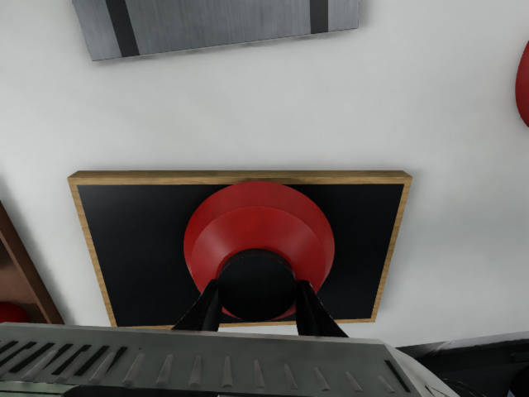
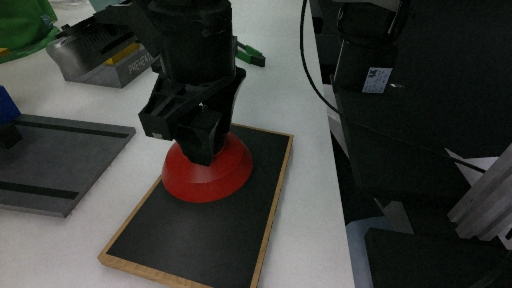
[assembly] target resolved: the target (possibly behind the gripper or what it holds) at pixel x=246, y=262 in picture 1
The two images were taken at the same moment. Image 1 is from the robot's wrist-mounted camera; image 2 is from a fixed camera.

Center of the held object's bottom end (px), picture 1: [258, 252]
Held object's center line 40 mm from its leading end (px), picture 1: [256, 290]
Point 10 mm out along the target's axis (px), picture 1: [246, 270]
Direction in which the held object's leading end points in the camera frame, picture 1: [0.01, -0.35, 0.94]
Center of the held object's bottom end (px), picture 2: [207, 164]
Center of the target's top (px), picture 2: [220, 180]
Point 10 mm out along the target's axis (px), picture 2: [219, 174]
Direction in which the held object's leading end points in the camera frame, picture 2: [0.04, 0.73, 0.68]
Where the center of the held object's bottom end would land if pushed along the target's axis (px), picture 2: [208, 172]
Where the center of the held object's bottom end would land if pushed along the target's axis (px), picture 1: [258, 242]
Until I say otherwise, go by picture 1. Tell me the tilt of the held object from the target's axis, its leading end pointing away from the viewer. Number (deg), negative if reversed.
5
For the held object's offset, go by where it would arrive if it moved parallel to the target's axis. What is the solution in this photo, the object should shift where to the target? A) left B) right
A
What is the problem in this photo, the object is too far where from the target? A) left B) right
B
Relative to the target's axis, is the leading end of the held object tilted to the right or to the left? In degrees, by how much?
Right, 4°
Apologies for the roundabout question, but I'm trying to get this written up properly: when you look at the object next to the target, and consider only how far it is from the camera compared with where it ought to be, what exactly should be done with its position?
Move it farther from the camera
